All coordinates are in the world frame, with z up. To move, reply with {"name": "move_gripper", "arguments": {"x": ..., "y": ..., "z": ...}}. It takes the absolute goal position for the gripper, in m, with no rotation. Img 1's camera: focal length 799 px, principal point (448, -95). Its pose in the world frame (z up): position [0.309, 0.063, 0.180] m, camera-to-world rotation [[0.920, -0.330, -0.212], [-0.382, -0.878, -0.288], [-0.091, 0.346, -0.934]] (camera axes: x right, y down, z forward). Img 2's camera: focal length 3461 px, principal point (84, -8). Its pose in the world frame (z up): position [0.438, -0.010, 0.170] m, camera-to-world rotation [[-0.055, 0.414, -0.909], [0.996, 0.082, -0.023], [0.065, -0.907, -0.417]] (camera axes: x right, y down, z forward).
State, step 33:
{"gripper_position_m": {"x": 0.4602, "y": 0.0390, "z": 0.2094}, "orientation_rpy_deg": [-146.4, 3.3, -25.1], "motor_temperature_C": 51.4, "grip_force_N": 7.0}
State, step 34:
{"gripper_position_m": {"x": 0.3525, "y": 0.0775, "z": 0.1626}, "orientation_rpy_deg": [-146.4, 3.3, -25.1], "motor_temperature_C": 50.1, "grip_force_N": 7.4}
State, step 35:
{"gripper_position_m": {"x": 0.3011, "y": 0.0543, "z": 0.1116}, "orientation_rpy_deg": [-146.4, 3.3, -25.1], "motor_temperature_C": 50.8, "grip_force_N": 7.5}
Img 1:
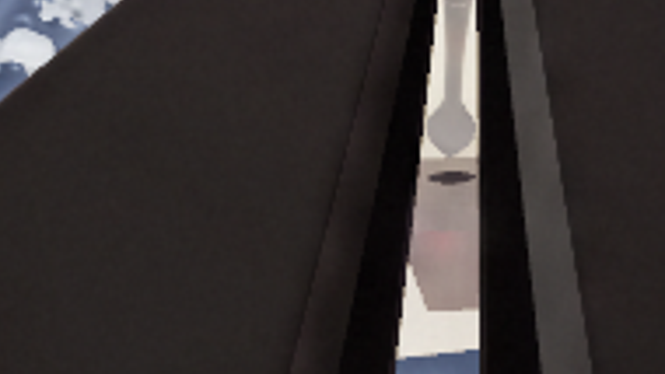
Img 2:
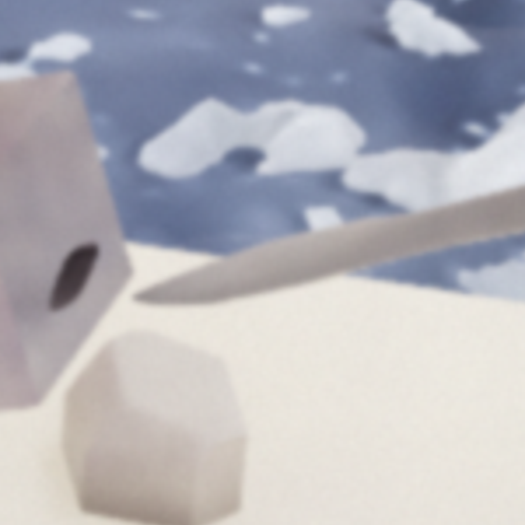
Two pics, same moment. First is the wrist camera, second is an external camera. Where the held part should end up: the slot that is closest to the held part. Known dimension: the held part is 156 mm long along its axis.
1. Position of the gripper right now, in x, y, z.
{"x": 0.3011, "y": 0.0543, "z": 0.1116}
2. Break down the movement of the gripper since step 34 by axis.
{"x": -0.0514, "y": -0.0232, "z": -0.0510}
